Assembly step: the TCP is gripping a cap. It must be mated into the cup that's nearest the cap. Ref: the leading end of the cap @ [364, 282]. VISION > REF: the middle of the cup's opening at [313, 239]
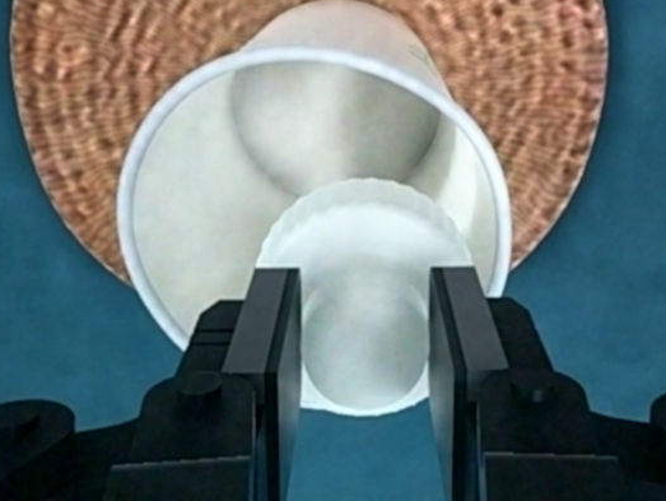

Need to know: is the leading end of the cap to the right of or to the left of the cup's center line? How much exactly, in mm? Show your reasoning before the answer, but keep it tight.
Leading end at [364, 282], cup at [313, 239]
Gap along the axis ≈ 8.5 mm
Pushed straight in, it lands at [365, 260]
Its miss has a component of 53.4 px to the right
Scale that way ≈ 5.43 px/mm
Offset = 53.4 / 5.43 = 9.8 mm
Final answer: 9.8 mm right
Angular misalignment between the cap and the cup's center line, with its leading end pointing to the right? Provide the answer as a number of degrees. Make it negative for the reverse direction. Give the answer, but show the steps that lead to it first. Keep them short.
Leading end at [364, 282]
30 mm back along its center line: [365, 358]
If it were straight, that would be at [362, 379]
The difference has a component of 1.2 px to the right
At about 6.73 px/mm, that's 1.2 / 6.73 = 0.2 mm
Its tail end leans asin(0.2 / 30) = 0° that way
Final answer: 0
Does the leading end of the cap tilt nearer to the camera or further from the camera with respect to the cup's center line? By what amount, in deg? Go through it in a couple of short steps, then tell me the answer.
Leading end at [364, 282]
30 mm back along its center line: [365, 358]
If it were straight, that would be at [362, 379]
The difference has a component of 20.1 px nearer to the camera
At about 5.9 px/mm, that's 20.1 / 5.9 = 3.4 mm
Its tail end leans asin(3.4 / 30) = 7° that way, so its leading end points further from the camera
Final answer: 7 deg further
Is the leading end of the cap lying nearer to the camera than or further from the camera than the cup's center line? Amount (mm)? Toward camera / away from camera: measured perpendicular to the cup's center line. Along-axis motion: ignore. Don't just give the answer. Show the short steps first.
Leading end at [364, 282], cup at [313, 239]
Gap along the axis ≈ 8.5 mm
Pushed straight in, it lands at [365, 260]
Its miss has a component of 18.1 px further from the camera
Scale that way ≈ 4.93 px/mm
Offset = 18.1 / 4.93 = 3.7 mm
Final answer: 3.7 mm further
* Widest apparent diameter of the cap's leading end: 219 px
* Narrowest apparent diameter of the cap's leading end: 206 px
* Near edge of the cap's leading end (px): [373, 177]
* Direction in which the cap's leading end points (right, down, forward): [-0.05, -0.18, 0.98]
